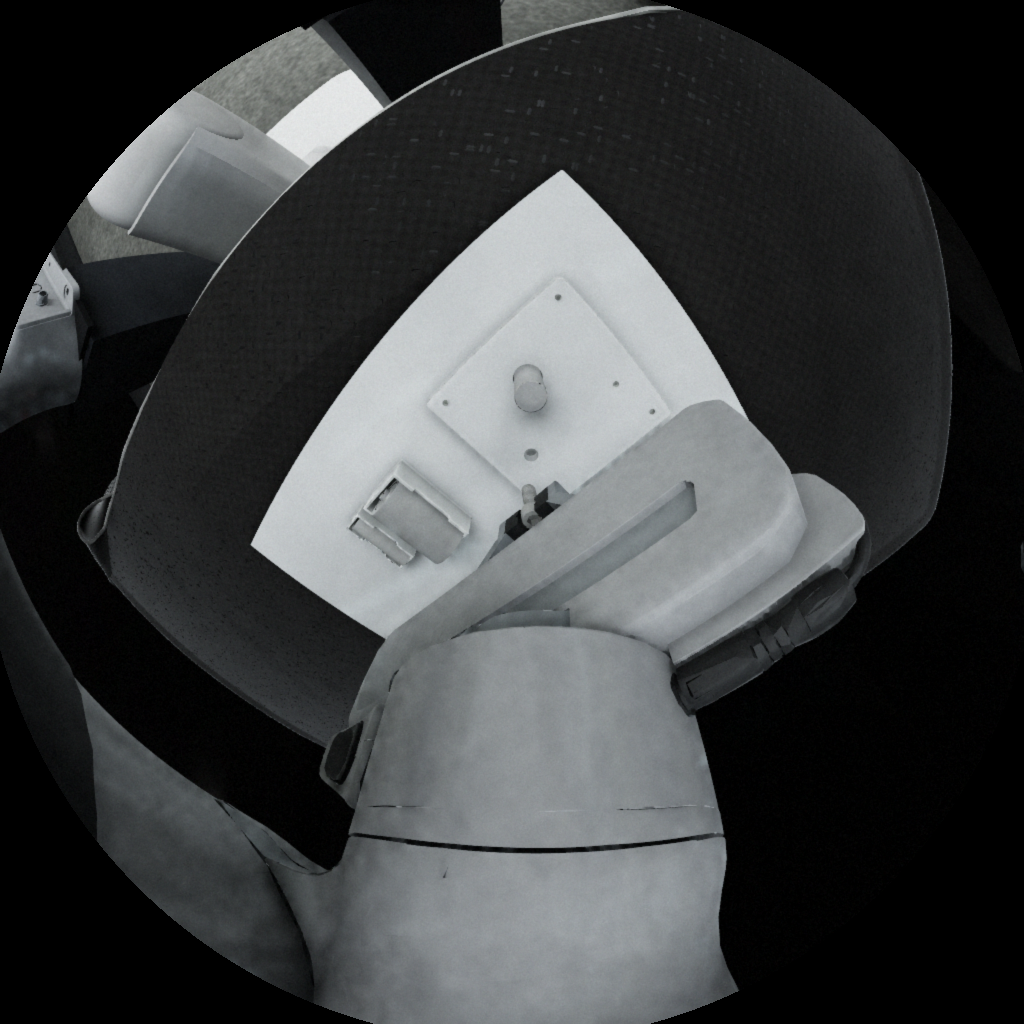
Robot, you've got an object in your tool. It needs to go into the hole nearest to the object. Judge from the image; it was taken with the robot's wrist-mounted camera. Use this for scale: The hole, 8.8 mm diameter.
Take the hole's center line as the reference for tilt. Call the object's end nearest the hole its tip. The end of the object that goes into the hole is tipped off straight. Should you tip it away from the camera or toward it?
away
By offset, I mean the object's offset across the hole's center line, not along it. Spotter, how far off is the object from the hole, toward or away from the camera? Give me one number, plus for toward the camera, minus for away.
-9 mm
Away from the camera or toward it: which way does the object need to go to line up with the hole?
toward
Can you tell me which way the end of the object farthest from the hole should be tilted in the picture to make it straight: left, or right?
Left
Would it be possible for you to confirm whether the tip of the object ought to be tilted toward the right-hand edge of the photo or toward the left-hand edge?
It ought to be tilted toward the right-hand edge.
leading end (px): (528, 489)
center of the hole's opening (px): (531, 455)
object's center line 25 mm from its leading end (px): (533, 516)
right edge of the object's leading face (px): (535, 488)
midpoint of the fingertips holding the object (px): (536, 509)
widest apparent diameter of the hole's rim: 14 px
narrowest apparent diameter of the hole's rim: 13 px
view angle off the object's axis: 35 degrees
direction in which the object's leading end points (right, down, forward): [-0.07, -0.61, 0.79]
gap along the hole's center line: 27 mm
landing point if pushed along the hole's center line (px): (526, 468)
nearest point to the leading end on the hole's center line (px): (533, 475)
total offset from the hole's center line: 10 mm
